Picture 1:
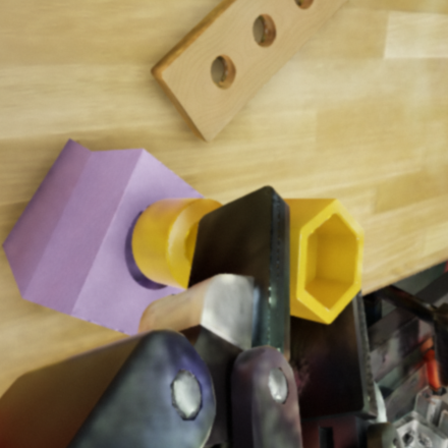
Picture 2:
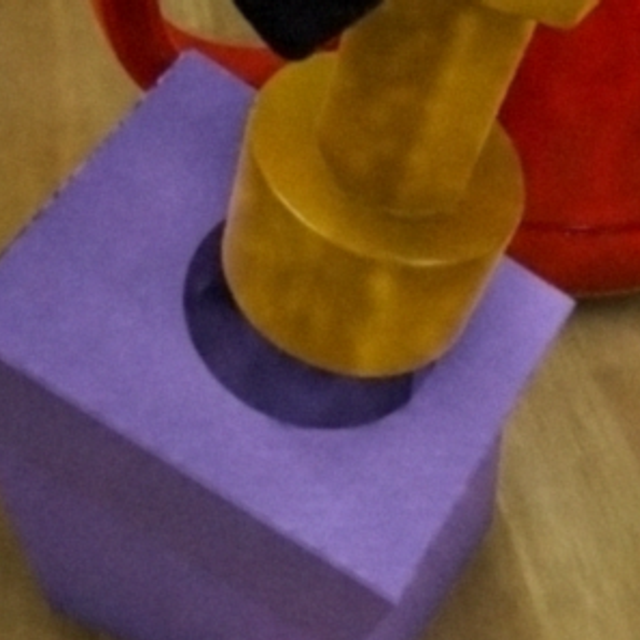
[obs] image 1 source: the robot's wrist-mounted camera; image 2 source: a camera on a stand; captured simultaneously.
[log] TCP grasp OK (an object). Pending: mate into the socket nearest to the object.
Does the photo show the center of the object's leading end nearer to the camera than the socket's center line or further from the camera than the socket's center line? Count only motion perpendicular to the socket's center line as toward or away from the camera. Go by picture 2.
Further
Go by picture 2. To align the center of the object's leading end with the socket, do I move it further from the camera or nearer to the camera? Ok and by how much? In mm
Nearer, 2 mm
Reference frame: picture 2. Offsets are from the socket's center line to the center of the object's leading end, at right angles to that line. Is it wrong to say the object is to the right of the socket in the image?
No
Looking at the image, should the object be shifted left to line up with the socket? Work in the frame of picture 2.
Yes
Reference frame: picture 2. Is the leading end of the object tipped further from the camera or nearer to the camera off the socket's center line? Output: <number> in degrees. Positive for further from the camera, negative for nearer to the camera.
-9
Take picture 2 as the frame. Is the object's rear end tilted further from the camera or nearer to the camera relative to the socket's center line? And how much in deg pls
Further, 9 degrees
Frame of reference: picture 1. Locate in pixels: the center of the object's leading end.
(169, 241)
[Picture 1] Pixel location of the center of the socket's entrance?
(160, 246)
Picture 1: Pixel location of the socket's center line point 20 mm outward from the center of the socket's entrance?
(202, 252)
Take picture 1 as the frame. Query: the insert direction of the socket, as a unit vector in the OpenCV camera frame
[-0.79, -0.08, 0.61]
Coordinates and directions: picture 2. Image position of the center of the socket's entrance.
(316, 309)
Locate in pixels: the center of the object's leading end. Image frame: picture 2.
(349, 274)
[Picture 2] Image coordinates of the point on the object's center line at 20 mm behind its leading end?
(393, 149)
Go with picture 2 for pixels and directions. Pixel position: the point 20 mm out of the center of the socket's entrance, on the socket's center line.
(348, 219)
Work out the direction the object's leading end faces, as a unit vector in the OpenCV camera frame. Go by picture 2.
[-0.33, 0.45, 0.83]
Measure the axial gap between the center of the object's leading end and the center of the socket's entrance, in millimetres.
6 mm
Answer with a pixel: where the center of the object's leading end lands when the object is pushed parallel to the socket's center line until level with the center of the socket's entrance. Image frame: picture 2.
(339, 300)
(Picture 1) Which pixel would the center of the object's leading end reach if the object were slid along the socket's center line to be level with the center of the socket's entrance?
(156, 239)
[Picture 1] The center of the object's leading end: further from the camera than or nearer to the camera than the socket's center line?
Nearer
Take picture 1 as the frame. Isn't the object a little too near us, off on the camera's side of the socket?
Yes
